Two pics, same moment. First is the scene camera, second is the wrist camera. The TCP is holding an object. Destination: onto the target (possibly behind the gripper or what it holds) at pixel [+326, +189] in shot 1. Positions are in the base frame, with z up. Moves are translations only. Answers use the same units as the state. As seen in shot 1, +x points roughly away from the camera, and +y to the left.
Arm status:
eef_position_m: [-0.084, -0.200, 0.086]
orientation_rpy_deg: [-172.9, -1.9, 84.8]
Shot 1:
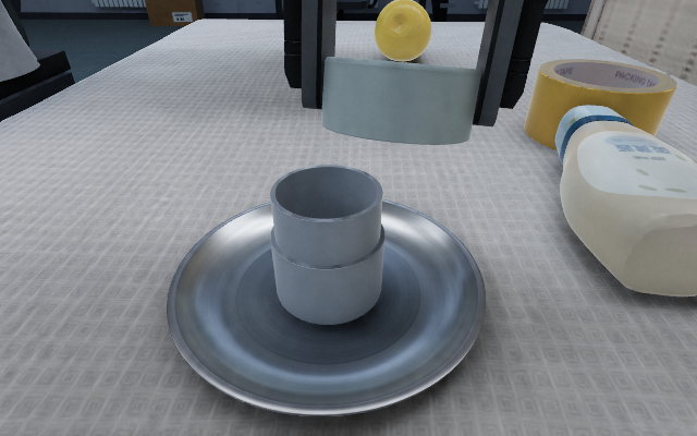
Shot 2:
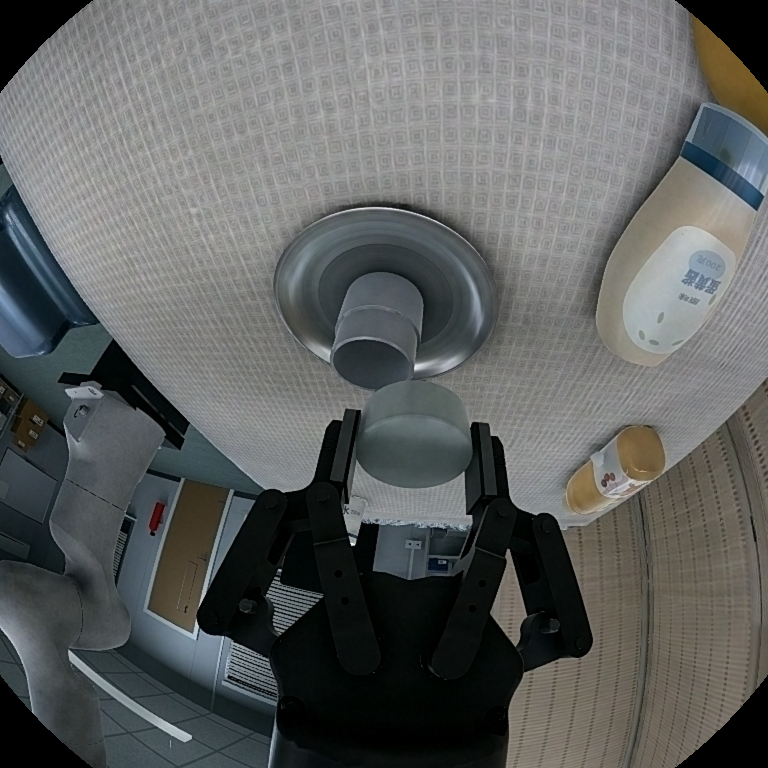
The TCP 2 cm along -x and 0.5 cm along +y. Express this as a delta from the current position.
[-0.020, 0.005, 0.000]

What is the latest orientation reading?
[-172.9, -1.9, 84.8]

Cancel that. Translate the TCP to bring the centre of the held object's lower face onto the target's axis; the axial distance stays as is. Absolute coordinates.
[-0.080, -0.175, 0.086]
